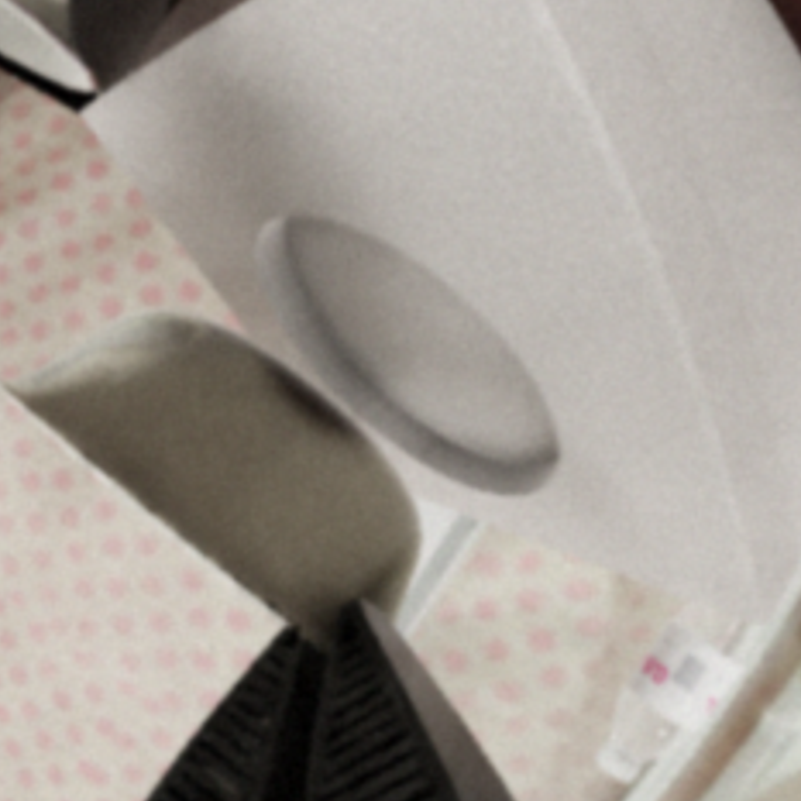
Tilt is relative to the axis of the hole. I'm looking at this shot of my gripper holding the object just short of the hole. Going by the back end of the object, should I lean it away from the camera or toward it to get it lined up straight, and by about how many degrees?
Toward the camera, 2°
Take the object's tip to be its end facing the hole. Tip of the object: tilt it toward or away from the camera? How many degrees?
Away, 2°
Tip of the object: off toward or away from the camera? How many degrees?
Toward, 2°
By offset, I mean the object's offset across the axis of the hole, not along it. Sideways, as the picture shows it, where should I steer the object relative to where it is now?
Further right
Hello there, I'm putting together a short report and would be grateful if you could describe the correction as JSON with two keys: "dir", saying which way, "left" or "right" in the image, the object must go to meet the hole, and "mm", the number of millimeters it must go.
{"dir": "right", "mm": 11}
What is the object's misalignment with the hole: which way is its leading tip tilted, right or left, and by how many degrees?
Left, 4 degrees
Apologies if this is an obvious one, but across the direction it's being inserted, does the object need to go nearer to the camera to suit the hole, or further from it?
nearer
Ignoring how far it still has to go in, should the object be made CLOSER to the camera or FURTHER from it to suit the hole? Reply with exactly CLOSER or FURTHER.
CLOSER
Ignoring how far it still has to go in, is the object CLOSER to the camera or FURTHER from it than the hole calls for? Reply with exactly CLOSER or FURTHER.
FURTHER
